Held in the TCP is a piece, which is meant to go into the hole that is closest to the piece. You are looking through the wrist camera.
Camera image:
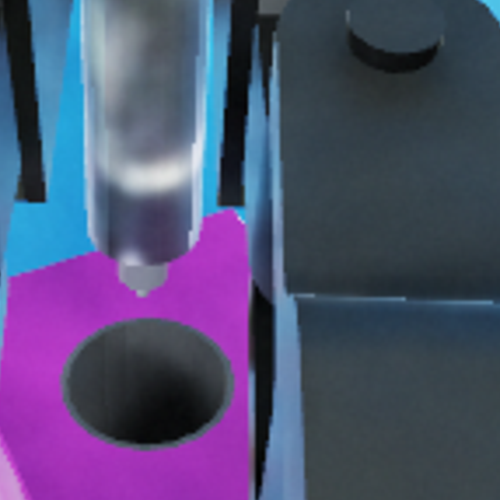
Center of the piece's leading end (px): (142, 295)
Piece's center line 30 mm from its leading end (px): (144, 70)
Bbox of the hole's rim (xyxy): [67, 322, 227, 444]
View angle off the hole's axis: 42°
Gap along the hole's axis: 5 mm
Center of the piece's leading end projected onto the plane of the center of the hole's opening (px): (143, 327)

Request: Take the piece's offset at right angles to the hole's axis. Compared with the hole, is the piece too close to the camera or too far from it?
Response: Too far

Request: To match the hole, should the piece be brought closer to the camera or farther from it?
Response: Closer

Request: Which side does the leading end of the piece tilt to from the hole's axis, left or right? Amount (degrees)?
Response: Left, 1°
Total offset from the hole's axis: 8 mm
